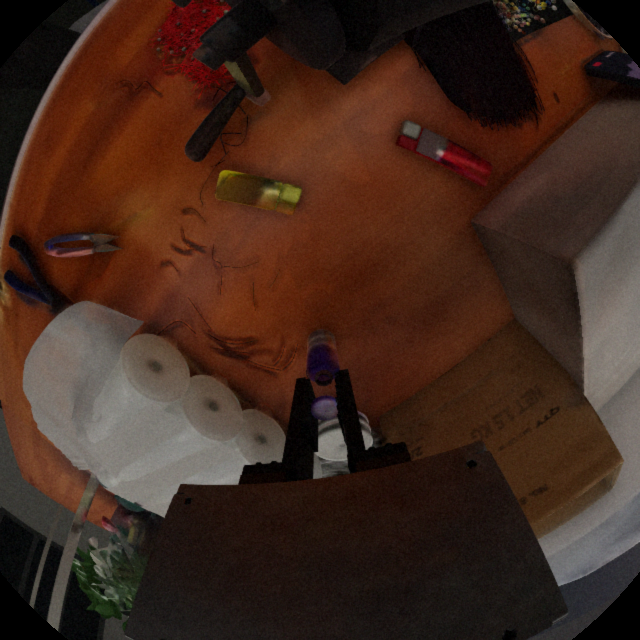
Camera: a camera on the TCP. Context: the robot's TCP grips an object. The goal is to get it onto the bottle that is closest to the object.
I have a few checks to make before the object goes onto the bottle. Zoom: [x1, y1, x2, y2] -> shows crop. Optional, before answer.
[280, 330, 380, 430]
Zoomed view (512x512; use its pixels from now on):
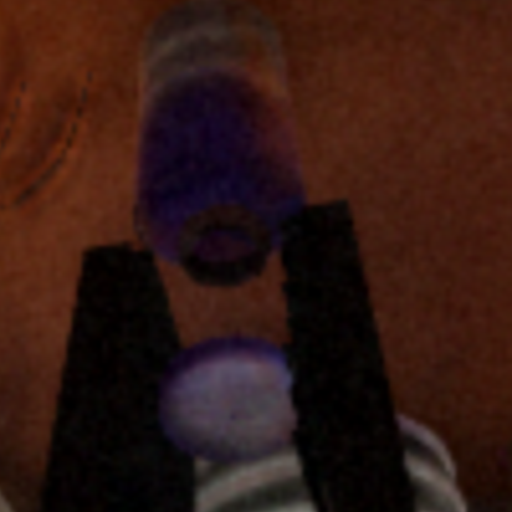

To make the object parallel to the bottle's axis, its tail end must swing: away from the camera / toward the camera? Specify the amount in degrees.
Away, 13°

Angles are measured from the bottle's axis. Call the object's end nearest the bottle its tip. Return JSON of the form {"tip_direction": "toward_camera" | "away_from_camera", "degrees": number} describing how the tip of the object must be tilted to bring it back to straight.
{"tip_direction": "toward_camera", "degrees": 13}

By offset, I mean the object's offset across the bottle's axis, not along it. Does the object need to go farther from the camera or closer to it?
Farther from the camera, by 6.5 mm.

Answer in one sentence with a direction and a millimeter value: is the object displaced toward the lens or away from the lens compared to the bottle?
It is displaced 6.5 mm toward the lens.

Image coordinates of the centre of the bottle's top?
[224, 256]

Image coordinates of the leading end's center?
[231, 383]

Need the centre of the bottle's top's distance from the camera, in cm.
20.6 cm

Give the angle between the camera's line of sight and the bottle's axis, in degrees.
44°

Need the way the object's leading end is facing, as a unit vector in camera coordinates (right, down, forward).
[0.01, -0.33, 0.94]

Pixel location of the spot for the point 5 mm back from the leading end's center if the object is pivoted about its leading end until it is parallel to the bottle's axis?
[234, 413]

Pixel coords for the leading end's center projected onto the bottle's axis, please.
[236, 415]

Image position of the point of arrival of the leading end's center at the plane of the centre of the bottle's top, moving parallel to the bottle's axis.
[219, 223]

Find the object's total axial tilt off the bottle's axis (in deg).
13°
